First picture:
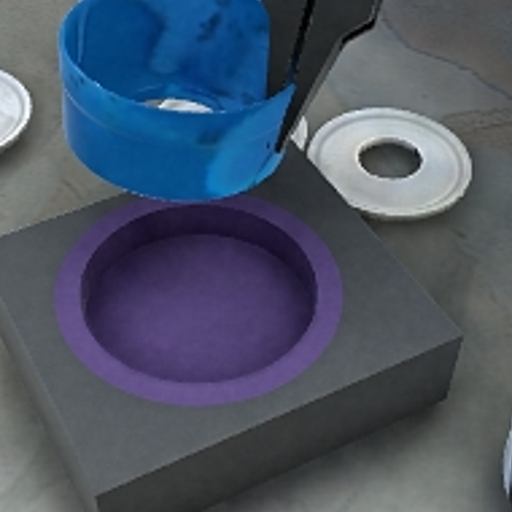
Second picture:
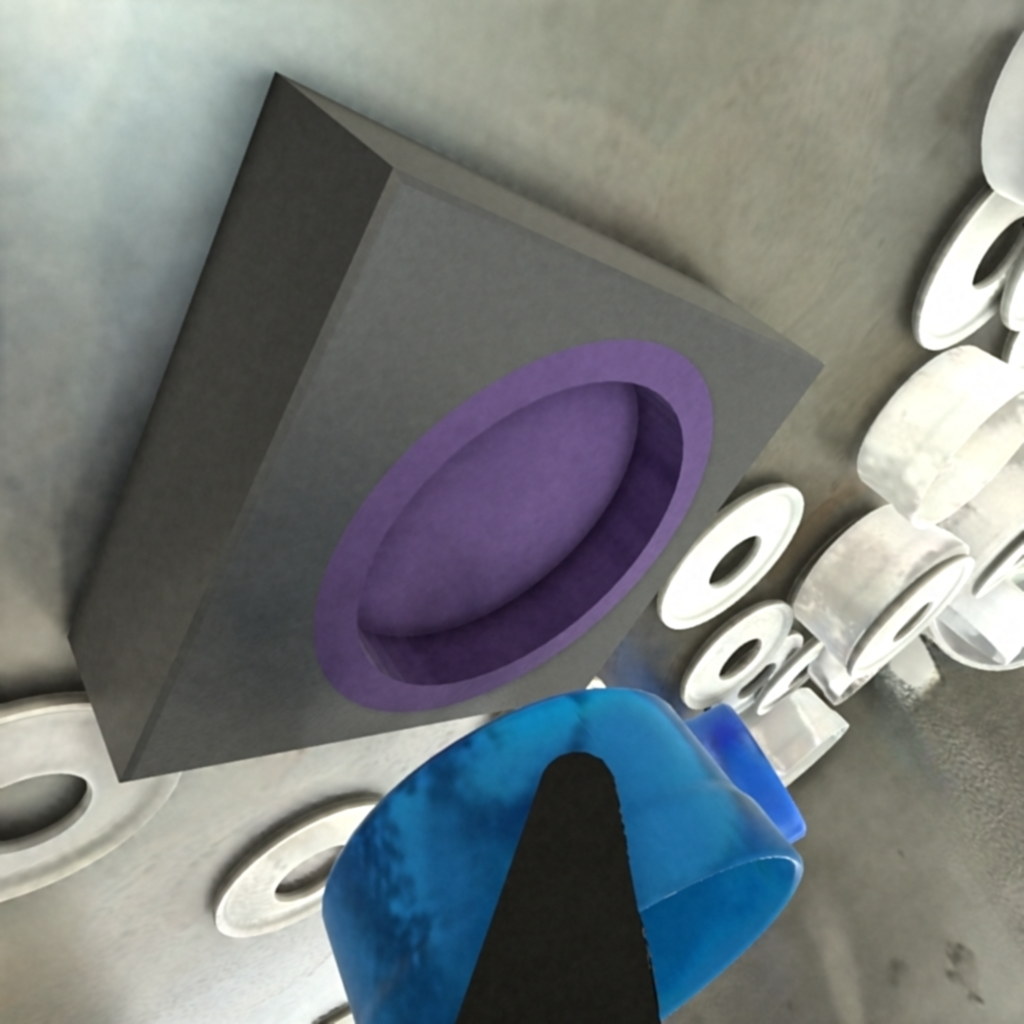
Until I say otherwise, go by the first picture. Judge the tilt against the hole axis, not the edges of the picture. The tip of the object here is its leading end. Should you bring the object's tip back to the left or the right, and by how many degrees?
The right, 6.6°
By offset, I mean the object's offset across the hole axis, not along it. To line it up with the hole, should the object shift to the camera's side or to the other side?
the camera's side
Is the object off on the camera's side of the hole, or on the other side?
the other side
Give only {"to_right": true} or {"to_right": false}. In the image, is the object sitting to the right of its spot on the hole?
{"to_right": false}
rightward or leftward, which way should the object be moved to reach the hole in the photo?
rightward
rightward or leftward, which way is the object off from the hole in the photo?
leftward
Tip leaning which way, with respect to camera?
Toward the camera.
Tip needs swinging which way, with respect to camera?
Away from the camera.
